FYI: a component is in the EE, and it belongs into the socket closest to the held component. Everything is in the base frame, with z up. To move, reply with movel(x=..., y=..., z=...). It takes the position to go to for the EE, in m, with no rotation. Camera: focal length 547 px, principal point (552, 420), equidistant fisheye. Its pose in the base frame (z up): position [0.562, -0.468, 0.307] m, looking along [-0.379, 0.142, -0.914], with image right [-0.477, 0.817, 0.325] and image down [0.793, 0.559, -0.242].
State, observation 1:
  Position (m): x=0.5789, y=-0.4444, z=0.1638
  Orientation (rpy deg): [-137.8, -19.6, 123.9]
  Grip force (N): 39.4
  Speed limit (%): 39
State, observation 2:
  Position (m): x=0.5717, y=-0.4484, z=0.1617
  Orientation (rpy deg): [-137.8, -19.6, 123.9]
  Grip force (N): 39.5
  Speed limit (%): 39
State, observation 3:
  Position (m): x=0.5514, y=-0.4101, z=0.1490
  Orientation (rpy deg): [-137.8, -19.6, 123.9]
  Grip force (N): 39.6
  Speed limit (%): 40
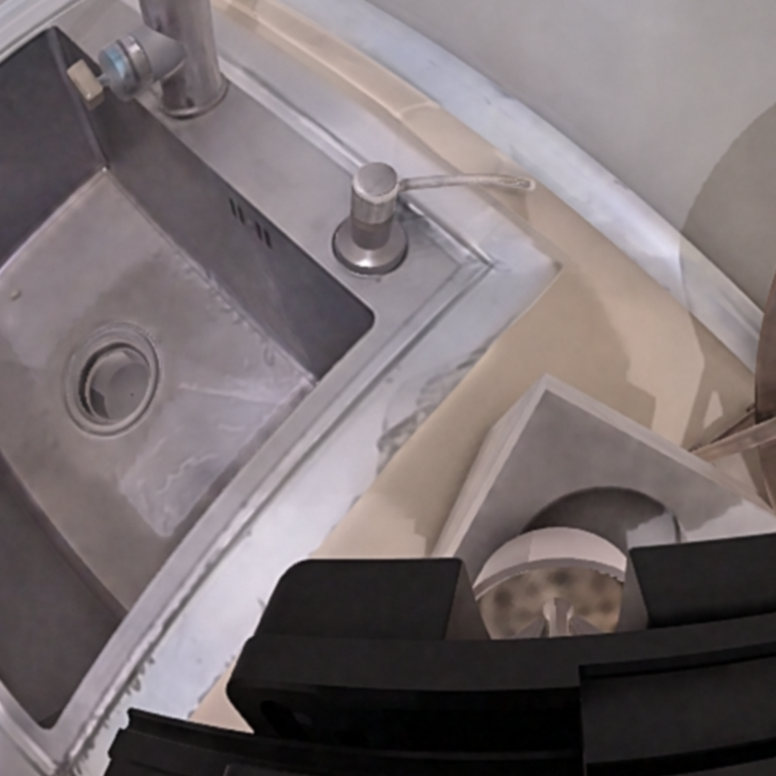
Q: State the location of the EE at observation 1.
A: x=0.5789, y=-0.4444, z=0.1638
